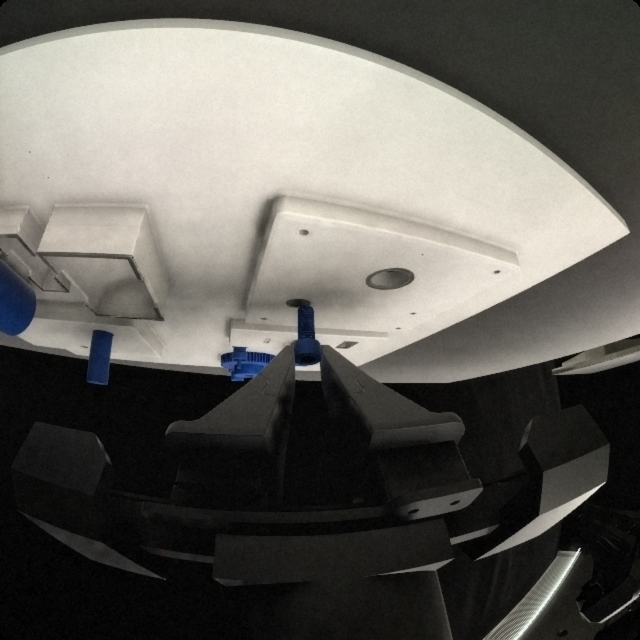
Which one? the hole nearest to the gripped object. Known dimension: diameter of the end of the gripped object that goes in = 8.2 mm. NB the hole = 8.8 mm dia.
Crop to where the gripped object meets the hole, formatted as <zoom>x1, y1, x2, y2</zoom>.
<zoom>250, 280, 360, 390</zoom>
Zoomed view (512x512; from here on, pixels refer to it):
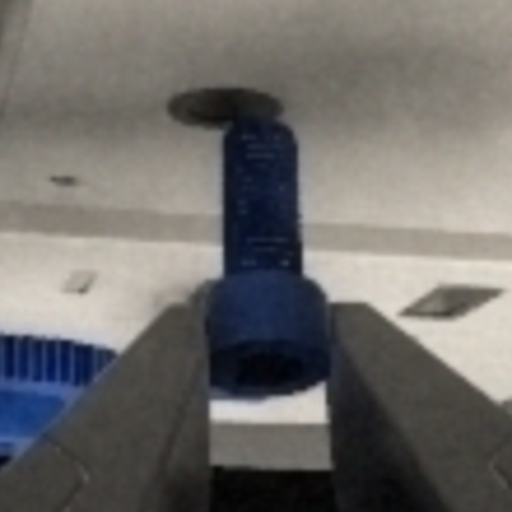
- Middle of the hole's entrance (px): (225, 109)
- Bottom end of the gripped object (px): (259, 139)
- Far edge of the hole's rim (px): (225, 123)
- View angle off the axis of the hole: 69°
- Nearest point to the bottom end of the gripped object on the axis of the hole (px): (225, 139)
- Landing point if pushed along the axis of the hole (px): (258, 109)
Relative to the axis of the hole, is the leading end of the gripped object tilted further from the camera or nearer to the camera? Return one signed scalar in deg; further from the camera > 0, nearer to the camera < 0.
17
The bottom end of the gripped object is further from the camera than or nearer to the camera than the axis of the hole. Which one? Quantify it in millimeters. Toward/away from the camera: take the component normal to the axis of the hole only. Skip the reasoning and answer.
Further, 0.1 mm
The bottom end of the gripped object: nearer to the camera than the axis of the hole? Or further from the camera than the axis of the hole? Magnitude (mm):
Further, 0.1 mm
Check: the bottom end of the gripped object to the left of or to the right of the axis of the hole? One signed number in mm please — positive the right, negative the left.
3.7
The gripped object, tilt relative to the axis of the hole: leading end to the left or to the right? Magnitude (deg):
Left, 1°
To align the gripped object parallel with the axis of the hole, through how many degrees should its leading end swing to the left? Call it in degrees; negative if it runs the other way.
-1
